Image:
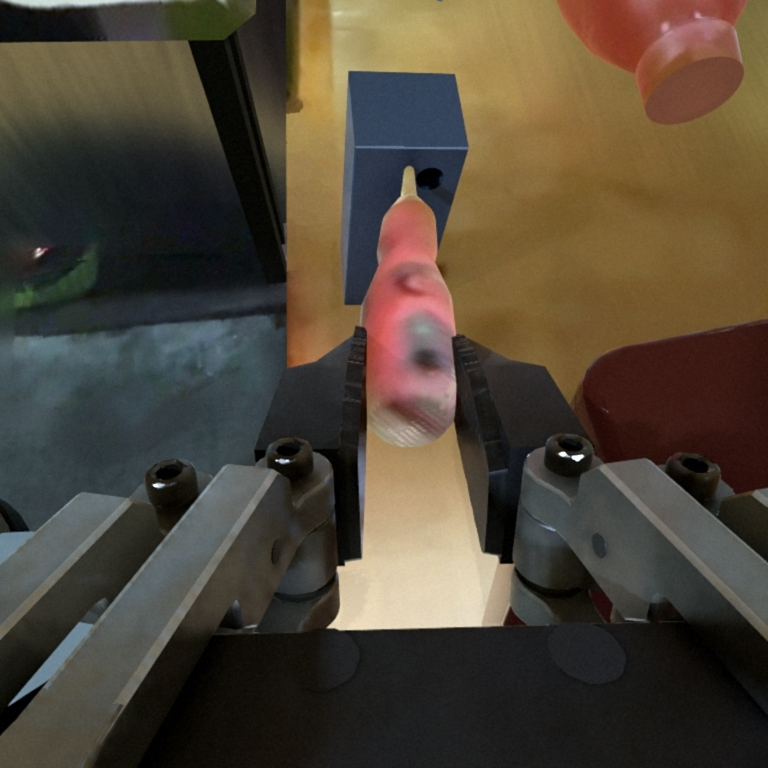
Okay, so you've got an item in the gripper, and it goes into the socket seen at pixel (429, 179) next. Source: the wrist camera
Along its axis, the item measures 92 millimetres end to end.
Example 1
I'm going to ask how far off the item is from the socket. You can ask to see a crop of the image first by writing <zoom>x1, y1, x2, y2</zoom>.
<zoom>330, 100, 490, 260</zoom>
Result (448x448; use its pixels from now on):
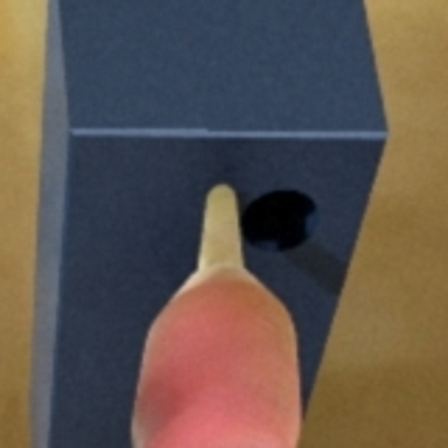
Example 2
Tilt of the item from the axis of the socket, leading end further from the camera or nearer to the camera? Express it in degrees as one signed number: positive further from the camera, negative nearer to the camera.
15
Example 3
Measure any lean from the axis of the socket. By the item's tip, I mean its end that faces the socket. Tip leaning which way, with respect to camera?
Away from the camera.
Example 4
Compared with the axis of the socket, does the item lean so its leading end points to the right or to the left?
right
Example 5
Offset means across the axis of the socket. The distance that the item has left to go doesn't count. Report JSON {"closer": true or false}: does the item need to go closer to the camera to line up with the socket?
{"closer": false}
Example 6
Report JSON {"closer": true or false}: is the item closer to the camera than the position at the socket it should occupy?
{"closer": true}
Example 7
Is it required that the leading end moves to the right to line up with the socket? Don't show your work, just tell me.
yes
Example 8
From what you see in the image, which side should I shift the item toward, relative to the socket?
The right
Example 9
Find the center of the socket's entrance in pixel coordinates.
[279, 221]
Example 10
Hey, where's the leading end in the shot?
[221, 200]
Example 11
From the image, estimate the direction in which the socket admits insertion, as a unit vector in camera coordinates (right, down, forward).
[-0.08, -0.91, 0.40]
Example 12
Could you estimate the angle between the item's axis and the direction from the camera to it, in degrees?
32
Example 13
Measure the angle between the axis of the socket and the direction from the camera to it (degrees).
48
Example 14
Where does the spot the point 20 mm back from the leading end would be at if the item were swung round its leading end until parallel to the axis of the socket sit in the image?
[240, 351]
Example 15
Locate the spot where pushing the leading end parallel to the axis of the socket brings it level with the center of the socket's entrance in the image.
[219, 188]
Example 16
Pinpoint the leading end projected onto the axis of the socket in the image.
[281, 233]
